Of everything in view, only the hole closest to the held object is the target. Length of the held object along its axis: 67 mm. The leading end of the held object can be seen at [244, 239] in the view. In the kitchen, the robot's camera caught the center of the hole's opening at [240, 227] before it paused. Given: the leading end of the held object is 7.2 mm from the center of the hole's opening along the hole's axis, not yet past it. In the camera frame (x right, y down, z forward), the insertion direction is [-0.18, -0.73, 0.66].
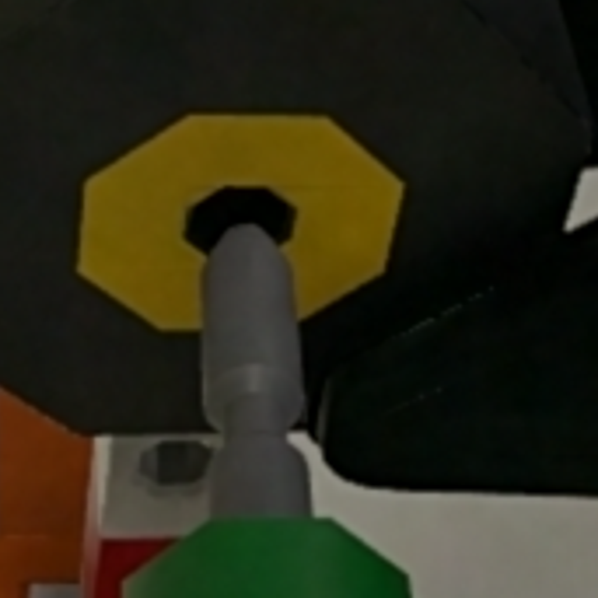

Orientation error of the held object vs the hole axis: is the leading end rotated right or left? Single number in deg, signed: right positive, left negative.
3
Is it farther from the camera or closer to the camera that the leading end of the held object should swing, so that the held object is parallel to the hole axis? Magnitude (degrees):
closer, 11°
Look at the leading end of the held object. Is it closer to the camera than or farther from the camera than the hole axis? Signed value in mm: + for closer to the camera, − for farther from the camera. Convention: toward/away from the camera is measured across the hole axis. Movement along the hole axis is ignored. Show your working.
Leading end at [244, 239], hole at [240, 227]
Gap along the axis ≈ 7.2 mm
Pushed straight in, it lands at [234, 162]
Its miss has a component of 65.1 px closer to the camera
Scale that way ≈ 9.86 px/mm
Offset = 65.1 / 9.86 = 6.6 mm
Answer: 6.6
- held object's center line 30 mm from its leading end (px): [262, 570]
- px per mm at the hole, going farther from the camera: 9.5
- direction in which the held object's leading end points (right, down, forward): [-0.12, -0.59, 0.80]
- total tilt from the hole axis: 12°
